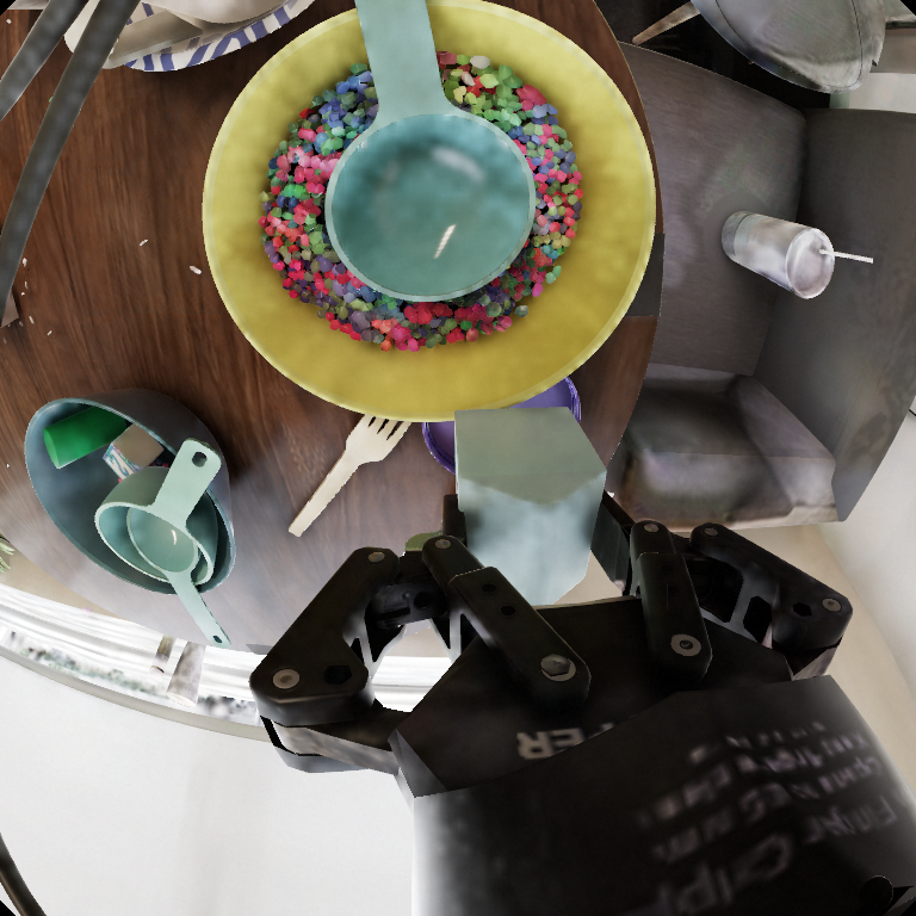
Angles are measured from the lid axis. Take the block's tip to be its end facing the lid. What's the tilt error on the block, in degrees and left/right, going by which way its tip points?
2° left
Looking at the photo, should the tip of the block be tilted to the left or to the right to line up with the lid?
To the right.
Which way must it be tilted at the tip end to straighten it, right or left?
right
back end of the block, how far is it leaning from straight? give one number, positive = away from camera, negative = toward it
-7°
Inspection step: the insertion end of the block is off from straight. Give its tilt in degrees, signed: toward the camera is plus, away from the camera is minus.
-7°
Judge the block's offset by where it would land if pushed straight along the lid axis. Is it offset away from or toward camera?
Toward
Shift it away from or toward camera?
Away
